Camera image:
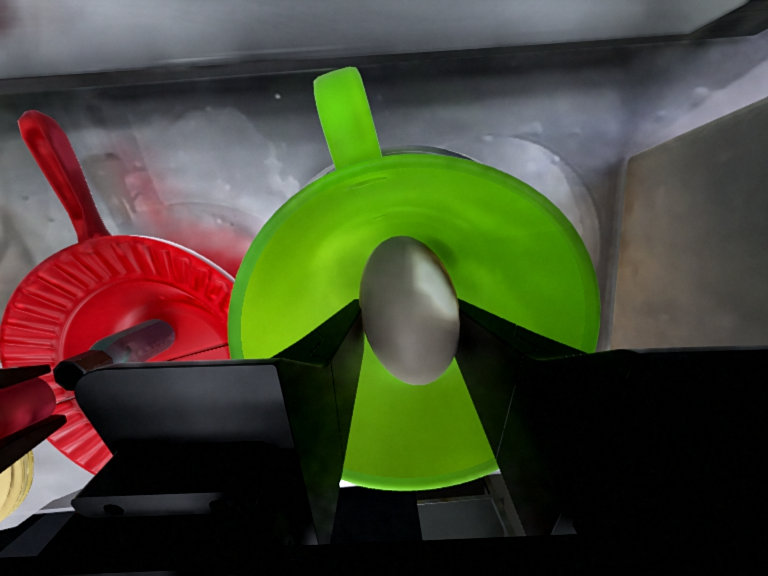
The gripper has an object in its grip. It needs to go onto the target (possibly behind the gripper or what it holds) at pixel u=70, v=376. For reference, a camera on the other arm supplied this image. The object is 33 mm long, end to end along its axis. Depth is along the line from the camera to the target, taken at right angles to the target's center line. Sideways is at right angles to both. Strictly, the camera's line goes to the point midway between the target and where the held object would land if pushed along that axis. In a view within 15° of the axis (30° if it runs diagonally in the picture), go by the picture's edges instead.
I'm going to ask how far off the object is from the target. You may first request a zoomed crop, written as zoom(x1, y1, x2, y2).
zoom(0, 310, 140, 450)
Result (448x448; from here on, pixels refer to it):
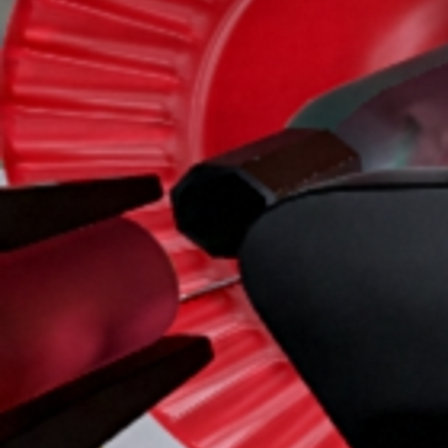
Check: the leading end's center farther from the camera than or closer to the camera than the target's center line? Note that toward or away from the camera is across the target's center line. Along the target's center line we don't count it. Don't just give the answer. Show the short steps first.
Leading end at (128, 276), target at (225, 212)
Gap along the axis ≈ 9.7 mm
Pushed straight on, it lands at (208, 238)
Its miss has a component of 30.4 px farther from the camera
Scale that way ≈ 5.99 px/mm
Offset = 30.4 / 5.99 = 5.1 mm
Answer: farther
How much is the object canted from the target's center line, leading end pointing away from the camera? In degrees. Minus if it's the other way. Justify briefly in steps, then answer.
Leading end at (128, 276)
10 mm back along its center line: (16, 318)
If it were straight, that would be at (30, 321)
The difference has a component of 11.8 px farther from the camera
At about 6.93 px/mm, that's 11.8 / 6.93 = 1.7 mm
Its rear end leans asin(1.7 / 10) = 10° that way, so its leading end points closer to the camera
Answer: -10
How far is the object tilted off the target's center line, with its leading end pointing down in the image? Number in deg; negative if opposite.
+7
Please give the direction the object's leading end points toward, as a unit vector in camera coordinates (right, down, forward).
[0.18, -0.15, 0.97]
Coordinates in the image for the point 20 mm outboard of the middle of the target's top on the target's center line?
(46, 293)
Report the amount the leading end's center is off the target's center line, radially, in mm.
5.6 mm
